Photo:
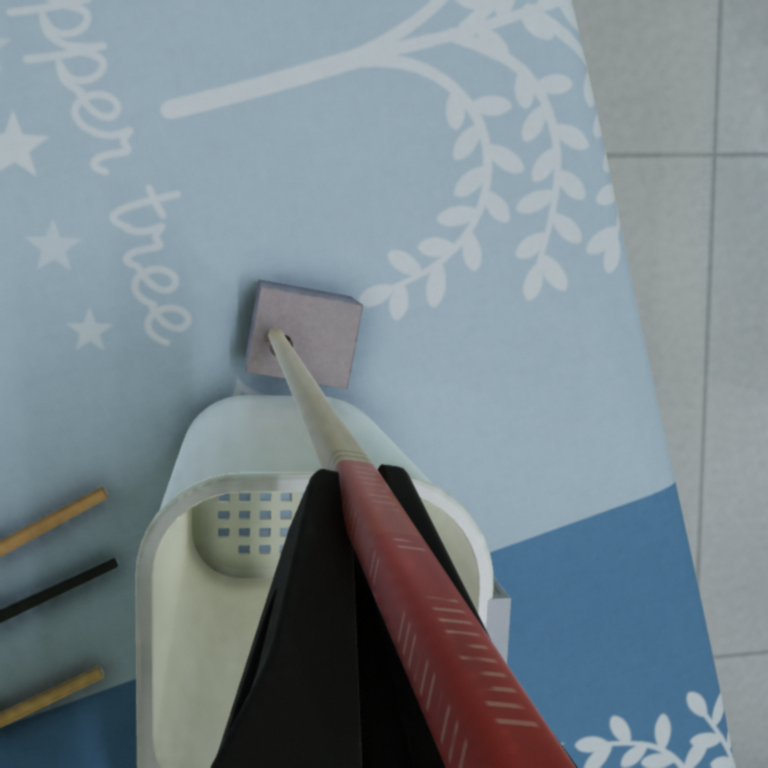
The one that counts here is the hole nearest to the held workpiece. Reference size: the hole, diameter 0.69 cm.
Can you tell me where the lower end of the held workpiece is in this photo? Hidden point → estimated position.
[275, 335]

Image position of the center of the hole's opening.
[281, 345]

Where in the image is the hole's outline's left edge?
[269, 346]

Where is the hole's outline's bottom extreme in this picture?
[281, 357]

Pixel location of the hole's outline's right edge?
[293, 345]

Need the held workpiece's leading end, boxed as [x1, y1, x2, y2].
[268, 327, 282, 342]

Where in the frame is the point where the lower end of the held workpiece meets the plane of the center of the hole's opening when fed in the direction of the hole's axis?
[275, 334]

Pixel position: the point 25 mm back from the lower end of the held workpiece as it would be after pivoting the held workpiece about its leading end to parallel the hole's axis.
[279, 346]

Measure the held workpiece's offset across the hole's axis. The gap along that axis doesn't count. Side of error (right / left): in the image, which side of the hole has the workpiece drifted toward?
Left

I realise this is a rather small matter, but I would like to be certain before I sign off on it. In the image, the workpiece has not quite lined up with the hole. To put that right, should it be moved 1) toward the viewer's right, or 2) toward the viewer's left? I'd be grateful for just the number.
1

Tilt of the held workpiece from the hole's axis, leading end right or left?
left

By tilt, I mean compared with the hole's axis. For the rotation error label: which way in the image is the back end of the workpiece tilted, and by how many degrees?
Right, 2°

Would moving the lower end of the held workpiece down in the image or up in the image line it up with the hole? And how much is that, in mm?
3 mm down

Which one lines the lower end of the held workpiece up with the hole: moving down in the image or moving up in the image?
down

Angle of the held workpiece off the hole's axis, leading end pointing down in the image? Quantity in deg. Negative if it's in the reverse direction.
0

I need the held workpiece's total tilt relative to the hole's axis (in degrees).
2
